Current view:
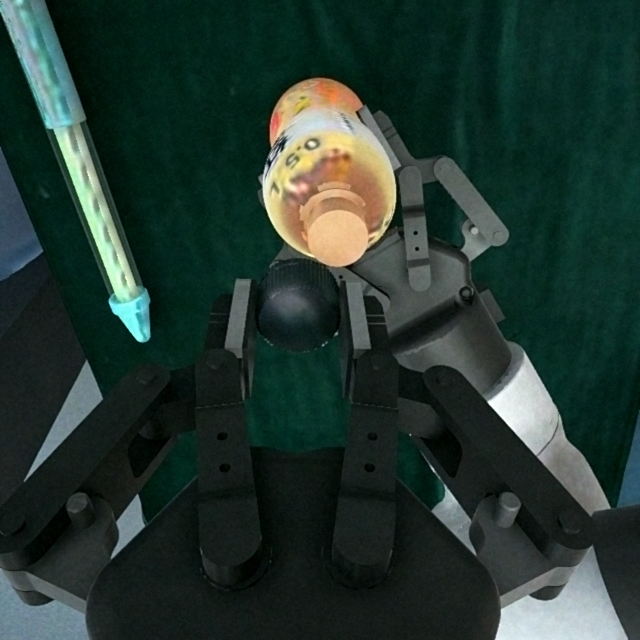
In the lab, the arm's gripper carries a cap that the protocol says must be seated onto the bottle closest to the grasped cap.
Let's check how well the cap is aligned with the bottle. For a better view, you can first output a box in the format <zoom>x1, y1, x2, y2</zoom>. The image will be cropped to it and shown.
<zoom>190, 160, 400, 370</zoom>
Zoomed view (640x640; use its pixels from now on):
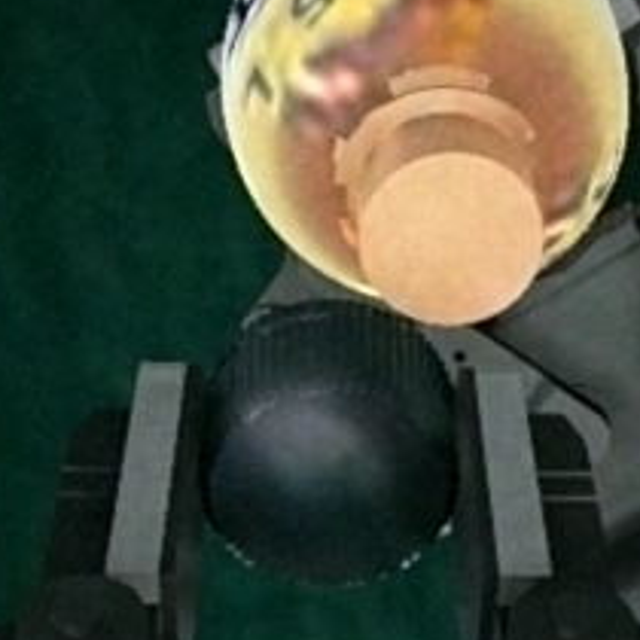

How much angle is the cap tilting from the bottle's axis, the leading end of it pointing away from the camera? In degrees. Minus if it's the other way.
-3

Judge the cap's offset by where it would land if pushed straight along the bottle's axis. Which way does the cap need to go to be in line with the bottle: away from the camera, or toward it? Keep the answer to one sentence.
It needs to go toward the camera.

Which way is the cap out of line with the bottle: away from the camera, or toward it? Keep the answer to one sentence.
It is out of line away from the camera.

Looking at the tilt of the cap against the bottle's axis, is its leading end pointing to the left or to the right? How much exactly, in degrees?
1 deg right

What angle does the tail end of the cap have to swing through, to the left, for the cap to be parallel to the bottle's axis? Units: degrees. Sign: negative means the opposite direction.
-1

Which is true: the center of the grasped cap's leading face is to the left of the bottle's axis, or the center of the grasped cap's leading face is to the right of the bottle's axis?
Left

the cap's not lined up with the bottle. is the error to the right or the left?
to the left

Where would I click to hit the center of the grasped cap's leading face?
x=329, y=408

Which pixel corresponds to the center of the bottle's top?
x=451, y=241

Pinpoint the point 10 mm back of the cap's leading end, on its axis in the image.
x=329, y=456

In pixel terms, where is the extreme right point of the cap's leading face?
x=455, y=397

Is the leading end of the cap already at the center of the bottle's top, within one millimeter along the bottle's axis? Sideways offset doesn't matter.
No

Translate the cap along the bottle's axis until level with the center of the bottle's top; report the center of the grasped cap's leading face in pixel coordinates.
x=326, y=287

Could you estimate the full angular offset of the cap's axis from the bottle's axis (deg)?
3

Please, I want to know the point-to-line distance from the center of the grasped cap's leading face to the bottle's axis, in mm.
18
